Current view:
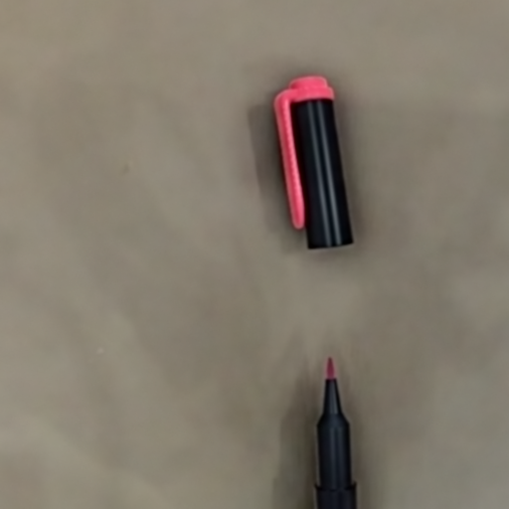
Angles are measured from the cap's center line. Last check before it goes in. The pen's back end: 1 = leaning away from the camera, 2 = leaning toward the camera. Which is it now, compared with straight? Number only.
2
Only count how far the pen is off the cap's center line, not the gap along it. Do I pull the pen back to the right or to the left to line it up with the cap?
right
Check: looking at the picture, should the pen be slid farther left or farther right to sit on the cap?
Farther right
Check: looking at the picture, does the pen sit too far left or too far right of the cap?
Too far left
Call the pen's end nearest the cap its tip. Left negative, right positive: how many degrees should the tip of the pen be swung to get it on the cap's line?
-5°
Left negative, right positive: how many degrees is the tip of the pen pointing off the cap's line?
5°
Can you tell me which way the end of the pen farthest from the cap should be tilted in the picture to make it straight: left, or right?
Right
